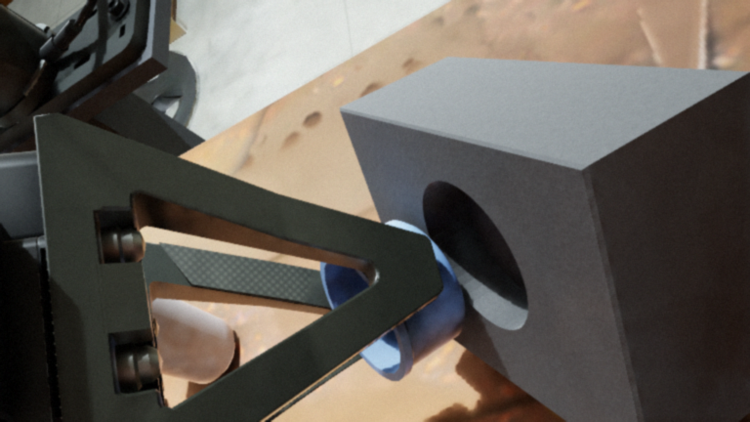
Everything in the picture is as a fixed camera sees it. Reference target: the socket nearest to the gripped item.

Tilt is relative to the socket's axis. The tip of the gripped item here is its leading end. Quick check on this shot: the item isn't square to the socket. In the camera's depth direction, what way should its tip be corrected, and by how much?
Toward the camera, 7°
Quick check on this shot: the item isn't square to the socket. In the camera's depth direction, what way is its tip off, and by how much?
Away from the camera, 7°
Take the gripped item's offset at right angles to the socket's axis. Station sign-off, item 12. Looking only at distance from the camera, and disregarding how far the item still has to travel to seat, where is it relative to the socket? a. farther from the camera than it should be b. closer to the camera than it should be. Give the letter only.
a
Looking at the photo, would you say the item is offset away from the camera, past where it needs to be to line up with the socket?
Yes
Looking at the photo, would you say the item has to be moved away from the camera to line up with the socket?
No
